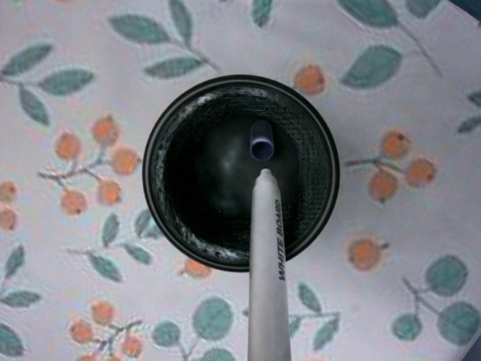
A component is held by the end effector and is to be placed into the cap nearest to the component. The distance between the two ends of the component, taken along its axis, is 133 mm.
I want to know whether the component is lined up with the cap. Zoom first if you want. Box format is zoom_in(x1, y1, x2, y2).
zoom_in(200, 130, 300, 230)
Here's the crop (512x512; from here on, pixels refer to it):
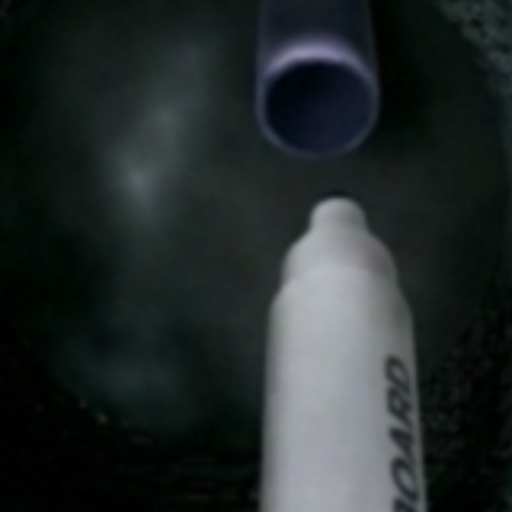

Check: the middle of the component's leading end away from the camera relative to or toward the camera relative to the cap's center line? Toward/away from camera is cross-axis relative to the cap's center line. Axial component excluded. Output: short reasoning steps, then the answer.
Leading end at (337, 194), cap at (317, 107)
Gap along the axis ≈ 16.9 mm
Pushed straight in, it lands at (333, 119)
Its miss has a component of 12.6 px away from the camera
Scale that way ≈ 6.62 px/mm
Offset = 12.6 / 6.62 = 1.9 mm
So: away

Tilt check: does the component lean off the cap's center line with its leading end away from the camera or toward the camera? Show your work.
If it were straight, the component would be seen about 35° from end-on
It's seen about 32° from end-on
Its tail end leans 35 - 32 = 3° toward the camera, so its leading end points away from the camera
So: away

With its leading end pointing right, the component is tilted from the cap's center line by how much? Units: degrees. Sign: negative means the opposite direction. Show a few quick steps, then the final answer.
Leading end at (337, 194)
50 mm back along its center line: (342, 471)
If it were straight, that would be at (350, 489)
The difference has a component of 7.6 px left
At about 10.42 px/mm, that's 7.6 / 10.42 = 0.7 mm
Its tail end leans asin(0.7 / 50) = 1° that way, so its leading end points right
So: 1

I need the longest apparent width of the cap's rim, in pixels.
105

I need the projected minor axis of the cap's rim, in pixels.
89

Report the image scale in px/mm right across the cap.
7.8

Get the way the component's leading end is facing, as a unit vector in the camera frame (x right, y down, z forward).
[0.05, -0.56, 0.82]

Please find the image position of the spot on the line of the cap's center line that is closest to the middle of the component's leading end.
(319, 182)

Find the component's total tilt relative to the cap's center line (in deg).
3
